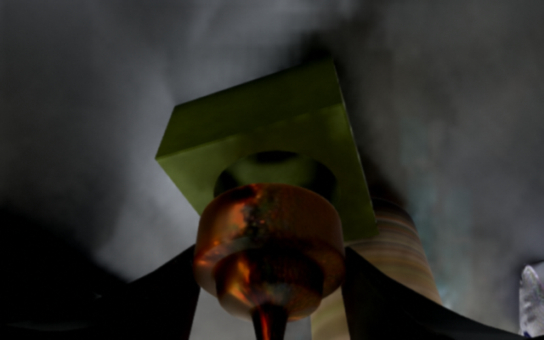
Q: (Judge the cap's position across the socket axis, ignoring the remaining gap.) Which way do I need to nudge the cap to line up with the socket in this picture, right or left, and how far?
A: Right, 2.7 mm
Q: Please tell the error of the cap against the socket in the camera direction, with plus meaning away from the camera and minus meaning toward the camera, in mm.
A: -6.0 mm
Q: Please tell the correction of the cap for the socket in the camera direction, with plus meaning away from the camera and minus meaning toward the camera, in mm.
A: +6.0 mm
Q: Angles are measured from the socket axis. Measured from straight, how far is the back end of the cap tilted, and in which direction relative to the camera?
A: 2°, away from the camera
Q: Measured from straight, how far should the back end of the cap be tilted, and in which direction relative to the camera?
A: 2°, toward the camera
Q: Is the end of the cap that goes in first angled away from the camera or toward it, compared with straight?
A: toward
